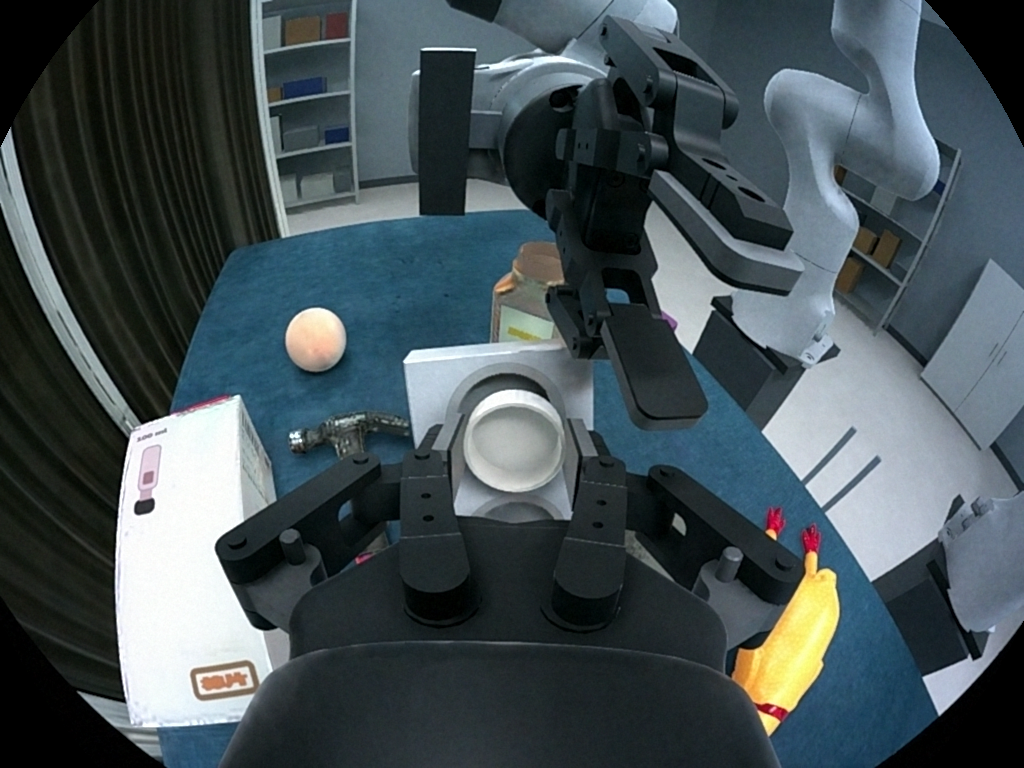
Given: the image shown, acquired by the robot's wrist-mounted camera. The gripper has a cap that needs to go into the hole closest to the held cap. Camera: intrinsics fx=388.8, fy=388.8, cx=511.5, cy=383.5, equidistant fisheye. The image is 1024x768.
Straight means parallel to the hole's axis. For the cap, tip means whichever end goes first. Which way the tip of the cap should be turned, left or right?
It should be turned to the left.
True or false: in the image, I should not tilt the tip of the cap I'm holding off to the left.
False
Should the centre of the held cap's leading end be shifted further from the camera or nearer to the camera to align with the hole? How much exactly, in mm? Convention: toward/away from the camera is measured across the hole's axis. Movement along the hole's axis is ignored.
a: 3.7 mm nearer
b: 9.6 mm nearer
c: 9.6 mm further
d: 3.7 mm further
a
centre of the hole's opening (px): (506, 422)
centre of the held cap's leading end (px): (515, 432)
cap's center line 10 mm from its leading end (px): (514, 443)
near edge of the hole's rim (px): (490, 375)
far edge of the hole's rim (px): (522, 465)
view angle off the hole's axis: 21 degrees
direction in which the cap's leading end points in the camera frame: [0.03, -0.32, 0.95]
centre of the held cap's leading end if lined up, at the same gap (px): (508, 426)
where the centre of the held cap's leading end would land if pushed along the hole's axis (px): (513, 428)
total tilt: 10 degrees
